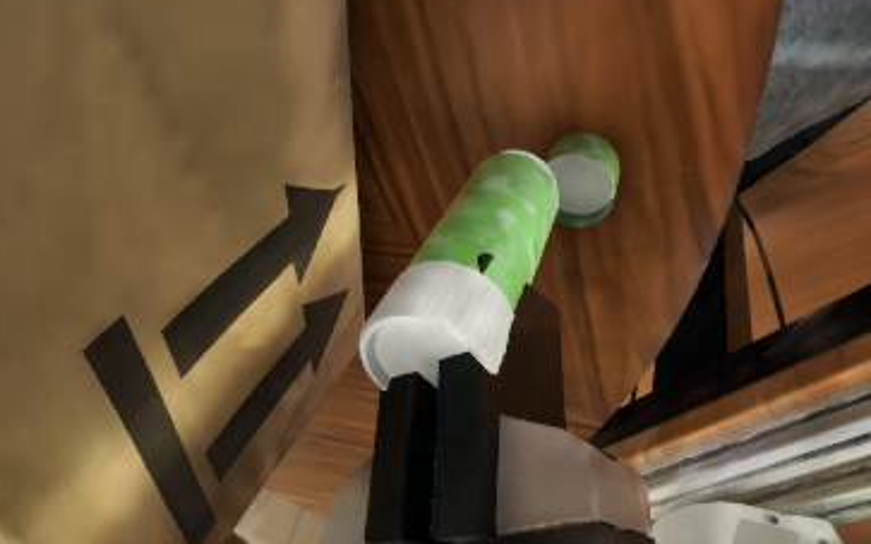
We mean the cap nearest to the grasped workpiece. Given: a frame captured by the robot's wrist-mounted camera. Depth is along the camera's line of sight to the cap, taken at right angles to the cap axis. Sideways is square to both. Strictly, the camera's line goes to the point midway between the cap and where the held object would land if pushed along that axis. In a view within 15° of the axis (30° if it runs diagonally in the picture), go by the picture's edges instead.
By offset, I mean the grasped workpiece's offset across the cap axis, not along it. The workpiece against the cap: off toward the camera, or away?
toward the camera
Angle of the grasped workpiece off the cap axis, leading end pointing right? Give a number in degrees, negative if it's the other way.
-0.6
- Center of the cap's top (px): [577, 182]
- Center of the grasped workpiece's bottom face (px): [519, 186]
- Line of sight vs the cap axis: 26.9°
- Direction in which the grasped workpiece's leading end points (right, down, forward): [0.22, -0.62, 0.75]
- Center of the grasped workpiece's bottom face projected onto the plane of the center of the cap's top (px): [538, 150]
